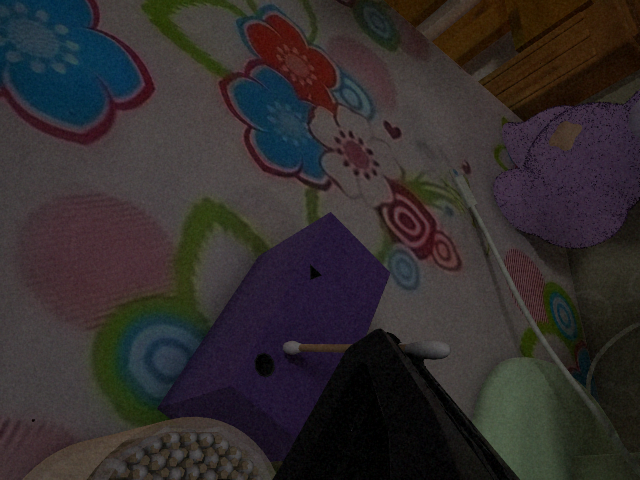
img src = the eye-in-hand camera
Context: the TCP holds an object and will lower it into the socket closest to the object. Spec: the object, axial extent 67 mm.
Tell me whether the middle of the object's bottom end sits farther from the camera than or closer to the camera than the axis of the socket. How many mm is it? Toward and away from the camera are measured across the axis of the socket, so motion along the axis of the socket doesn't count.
Farther, 5.9 mm
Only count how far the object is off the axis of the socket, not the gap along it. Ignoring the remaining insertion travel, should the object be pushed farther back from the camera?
No.
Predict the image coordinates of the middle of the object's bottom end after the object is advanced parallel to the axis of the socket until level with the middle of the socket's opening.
(276,350)
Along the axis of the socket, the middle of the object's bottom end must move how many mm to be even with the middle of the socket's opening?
4.9 mm
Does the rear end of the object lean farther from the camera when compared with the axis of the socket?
No
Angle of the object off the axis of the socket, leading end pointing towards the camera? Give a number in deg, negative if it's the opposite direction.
-9
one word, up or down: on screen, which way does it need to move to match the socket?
down
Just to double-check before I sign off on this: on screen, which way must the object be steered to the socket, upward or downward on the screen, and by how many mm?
Downward, 2.9 mm
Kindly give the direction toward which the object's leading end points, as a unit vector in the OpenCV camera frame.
[-0.56, 0.16, 0.81]
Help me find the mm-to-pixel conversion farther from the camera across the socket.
2.7
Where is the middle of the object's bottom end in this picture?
(285,347)
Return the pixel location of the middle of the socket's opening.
(264,364)
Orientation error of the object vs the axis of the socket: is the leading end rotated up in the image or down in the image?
Up
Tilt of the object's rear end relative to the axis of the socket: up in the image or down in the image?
Down
